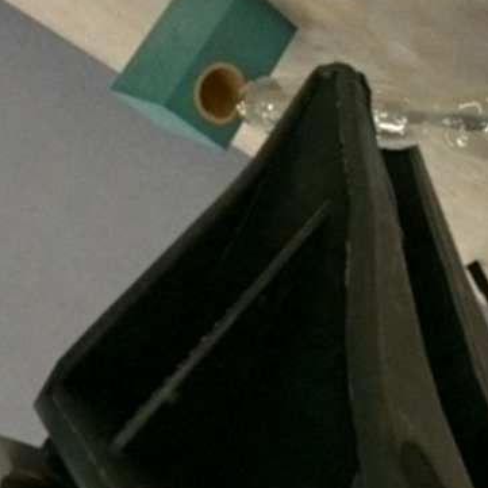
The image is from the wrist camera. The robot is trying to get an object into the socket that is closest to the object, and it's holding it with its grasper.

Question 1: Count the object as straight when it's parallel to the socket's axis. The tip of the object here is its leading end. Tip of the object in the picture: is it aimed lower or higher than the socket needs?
lower
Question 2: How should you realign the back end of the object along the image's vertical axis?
Tilt it down
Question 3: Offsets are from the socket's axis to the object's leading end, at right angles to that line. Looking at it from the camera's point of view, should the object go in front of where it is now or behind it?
behind
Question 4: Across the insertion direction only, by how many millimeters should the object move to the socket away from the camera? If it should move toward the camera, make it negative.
+6 mm
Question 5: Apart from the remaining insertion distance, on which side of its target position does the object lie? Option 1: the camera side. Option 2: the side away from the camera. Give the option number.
1
